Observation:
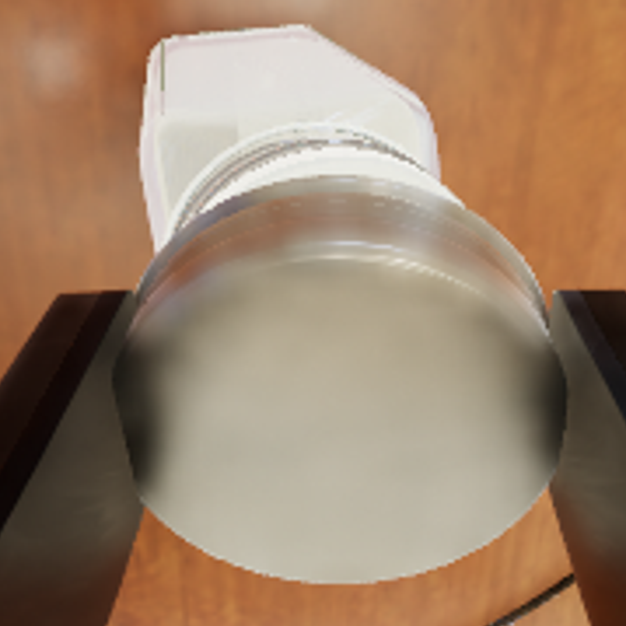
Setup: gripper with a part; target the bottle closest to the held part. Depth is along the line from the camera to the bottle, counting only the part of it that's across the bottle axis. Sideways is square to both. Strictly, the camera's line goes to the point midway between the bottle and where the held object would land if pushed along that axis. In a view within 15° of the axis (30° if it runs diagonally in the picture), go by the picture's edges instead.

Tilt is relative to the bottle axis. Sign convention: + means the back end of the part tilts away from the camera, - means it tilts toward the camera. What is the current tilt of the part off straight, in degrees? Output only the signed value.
+2.0
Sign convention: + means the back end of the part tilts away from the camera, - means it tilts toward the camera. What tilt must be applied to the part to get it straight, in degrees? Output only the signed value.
-2.0
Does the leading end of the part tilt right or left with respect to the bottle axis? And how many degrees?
14.6 degrees right
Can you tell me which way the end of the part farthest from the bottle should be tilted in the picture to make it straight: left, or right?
Right
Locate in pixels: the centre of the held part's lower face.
x=337, y=360
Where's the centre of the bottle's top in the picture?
x=338, y=323
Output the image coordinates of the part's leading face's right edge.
x=545, y=306
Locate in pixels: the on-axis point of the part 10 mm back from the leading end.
x=337, y=429
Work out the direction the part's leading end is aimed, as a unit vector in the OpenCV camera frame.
[0.01, -0.49, 0.87]
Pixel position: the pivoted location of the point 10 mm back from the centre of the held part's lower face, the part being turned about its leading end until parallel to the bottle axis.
x=361, y=418
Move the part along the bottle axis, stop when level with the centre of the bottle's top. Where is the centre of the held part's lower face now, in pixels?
x=324, y=328
